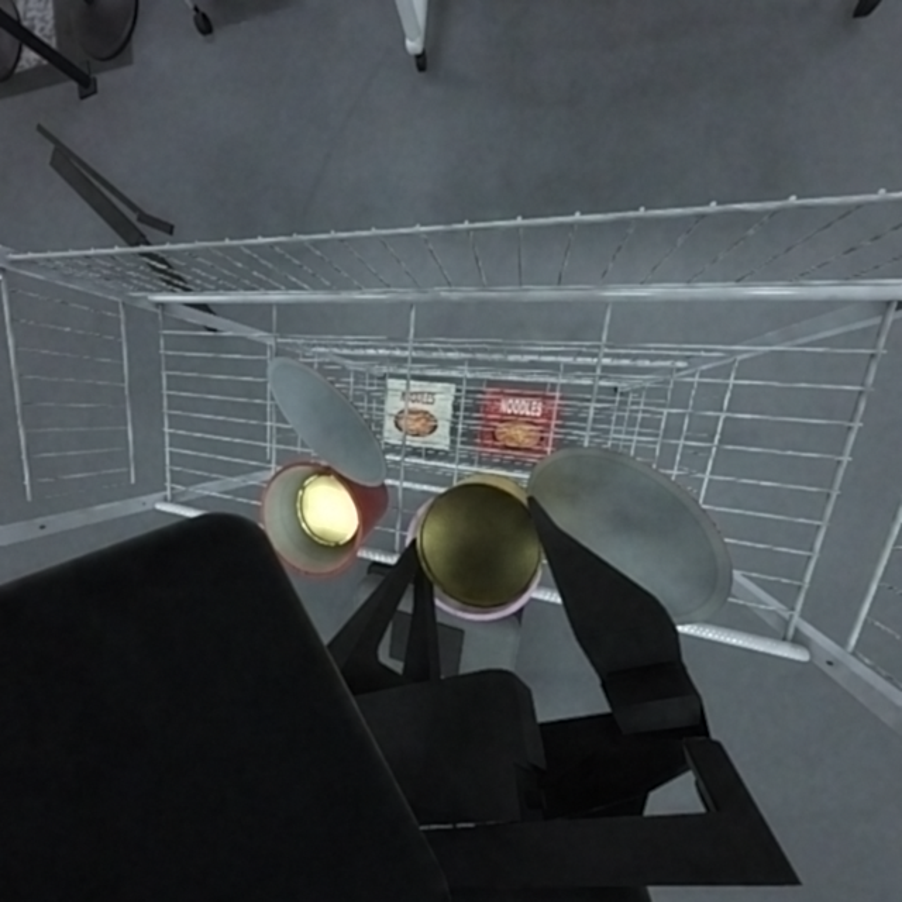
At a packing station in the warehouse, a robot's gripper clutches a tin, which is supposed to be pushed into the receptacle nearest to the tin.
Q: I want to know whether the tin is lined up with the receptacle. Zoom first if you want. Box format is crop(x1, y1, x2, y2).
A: crop(280, 300, 660, 680)
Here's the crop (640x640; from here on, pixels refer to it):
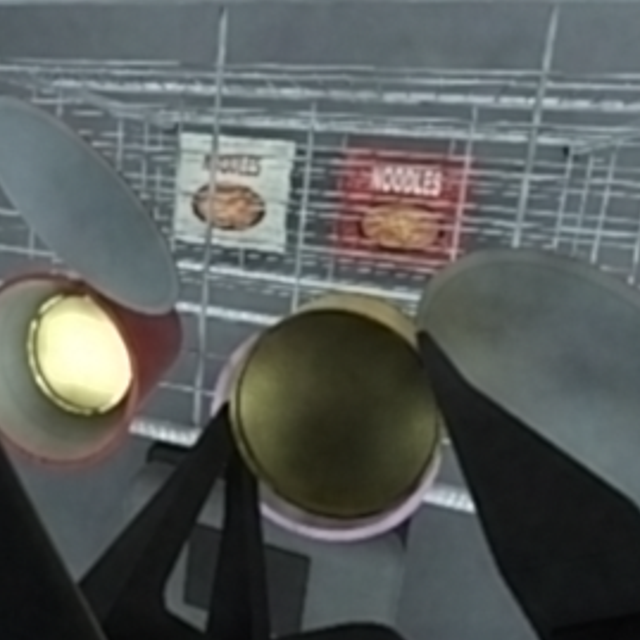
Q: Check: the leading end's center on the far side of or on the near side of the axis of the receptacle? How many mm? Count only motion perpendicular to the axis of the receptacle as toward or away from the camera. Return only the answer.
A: Near side, 31 mm
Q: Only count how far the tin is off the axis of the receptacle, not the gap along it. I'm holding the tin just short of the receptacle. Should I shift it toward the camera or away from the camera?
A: I should shift it away from the camera.
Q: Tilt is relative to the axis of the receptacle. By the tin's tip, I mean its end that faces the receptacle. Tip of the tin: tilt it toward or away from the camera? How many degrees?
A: Toward, 4°
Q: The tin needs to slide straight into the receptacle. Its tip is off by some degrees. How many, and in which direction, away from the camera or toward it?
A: 4 degrees, away from the camera.
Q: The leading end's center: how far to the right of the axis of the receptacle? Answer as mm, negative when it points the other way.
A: 3
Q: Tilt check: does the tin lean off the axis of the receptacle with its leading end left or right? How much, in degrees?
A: Right, 2°
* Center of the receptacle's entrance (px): [320, 429]
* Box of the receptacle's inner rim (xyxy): [220, 325, 431, 529]
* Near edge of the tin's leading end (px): [377, 296]
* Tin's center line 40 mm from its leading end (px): [331, 414]
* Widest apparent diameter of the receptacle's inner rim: 219 px
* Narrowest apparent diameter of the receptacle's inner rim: 193 px
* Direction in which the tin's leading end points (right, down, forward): [0.25, -0.05, 0.97]
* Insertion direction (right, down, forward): [0.24, -0.12, 0.96]
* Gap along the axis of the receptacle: 10 mm
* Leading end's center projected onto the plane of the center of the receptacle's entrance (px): [352, 364]
